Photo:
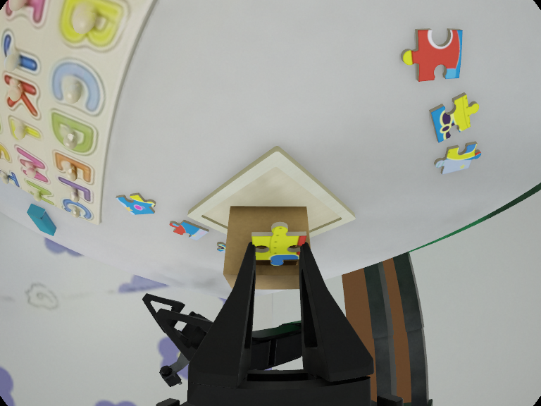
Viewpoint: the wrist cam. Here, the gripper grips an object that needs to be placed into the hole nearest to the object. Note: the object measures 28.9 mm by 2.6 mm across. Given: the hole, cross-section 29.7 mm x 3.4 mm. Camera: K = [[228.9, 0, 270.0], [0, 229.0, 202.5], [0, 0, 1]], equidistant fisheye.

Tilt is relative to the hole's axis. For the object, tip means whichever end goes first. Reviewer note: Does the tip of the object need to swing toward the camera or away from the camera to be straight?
The tip needs to swing 4° away from the camera.

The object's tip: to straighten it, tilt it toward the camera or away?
Away, by 4°.

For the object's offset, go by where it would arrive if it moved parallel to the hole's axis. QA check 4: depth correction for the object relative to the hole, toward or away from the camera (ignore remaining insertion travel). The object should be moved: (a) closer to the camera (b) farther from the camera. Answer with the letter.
b
